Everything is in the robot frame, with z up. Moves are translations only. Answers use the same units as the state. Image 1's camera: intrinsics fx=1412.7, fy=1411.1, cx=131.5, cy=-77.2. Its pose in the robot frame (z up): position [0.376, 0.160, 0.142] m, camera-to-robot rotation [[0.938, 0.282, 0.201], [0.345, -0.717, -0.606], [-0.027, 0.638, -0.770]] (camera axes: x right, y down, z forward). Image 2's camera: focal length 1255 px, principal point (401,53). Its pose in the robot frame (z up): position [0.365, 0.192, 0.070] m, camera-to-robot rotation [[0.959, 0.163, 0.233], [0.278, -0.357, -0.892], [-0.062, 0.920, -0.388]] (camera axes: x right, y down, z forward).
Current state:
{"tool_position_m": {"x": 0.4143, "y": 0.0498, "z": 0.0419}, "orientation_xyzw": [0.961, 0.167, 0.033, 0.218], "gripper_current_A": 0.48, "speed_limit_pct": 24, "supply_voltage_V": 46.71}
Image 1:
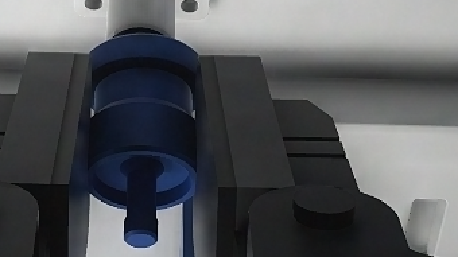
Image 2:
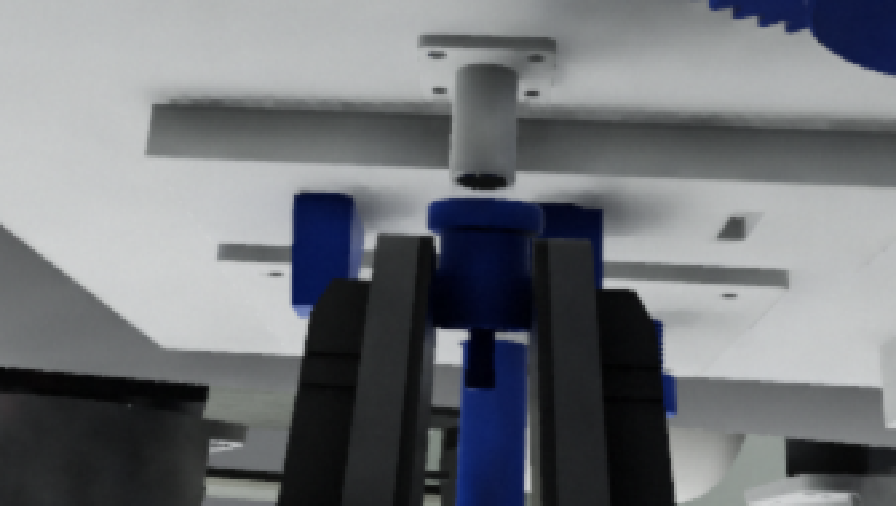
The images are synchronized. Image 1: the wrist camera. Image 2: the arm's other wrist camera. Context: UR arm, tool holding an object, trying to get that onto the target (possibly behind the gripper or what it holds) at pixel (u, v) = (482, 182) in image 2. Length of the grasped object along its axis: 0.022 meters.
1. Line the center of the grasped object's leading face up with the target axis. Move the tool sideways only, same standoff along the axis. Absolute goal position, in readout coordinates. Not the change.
{"x": 0.4138, "y": 0.0496, "z": 0.0419}

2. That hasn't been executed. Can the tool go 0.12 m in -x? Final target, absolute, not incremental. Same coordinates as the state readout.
{"x": 0.2943, "y": 0.0498, "z": 0.0419}
